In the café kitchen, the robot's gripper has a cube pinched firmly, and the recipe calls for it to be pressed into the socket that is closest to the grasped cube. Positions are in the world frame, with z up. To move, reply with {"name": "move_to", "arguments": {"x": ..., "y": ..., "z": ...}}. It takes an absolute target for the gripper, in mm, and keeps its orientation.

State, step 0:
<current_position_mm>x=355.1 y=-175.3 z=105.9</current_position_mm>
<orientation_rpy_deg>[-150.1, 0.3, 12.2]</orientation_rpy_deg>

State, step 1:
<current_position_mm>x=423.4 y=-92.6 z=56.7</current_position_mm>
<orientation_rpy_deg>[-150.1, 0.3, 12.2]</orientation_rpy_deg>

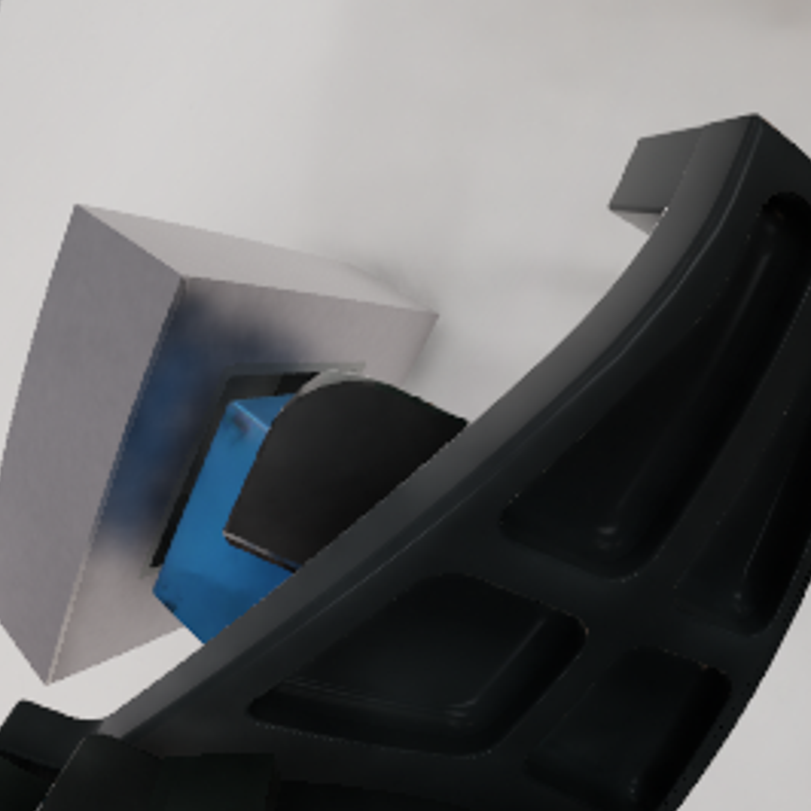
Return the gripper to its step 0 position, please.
{"name": "move_to", "arguments": {"x": 355.1, "y": -175.3, "z": 105.9}}

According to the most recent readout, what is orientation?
[-150.1, 0.3, 12.2]

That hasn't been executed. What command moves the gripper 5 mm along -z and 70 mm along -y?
{"name": "move_to", "arguments": {"x": 423.4, "y": -162.6, "z": 51.7}}
